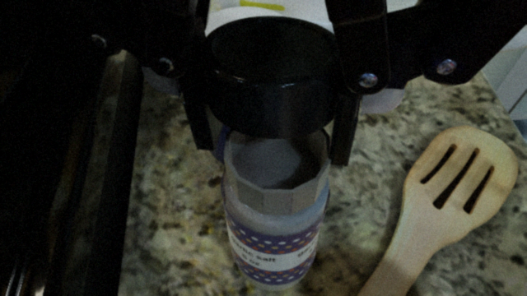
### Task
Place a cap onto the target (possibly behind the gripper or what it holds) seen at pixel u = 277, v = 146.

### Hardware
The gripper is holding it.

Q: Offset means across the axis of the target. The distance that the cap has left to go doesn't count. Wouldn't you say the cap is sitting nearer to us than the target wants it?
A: No
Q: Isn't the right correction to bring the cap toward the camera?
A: Yes
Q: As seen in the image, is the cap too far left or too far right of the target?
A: Too far left
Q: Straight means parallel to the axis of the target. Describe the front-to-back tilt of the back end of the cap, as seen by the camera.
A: Leaning away from the camera
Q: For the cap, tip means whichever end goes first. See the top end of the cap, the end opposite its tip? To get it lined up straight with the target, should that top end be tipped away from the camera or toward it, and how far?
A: Toward the camera, 12 degrees.
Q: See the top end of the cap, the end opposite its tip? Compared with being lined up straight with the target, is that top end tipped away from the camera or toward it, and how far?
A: Away from the camera, 12 degrees.
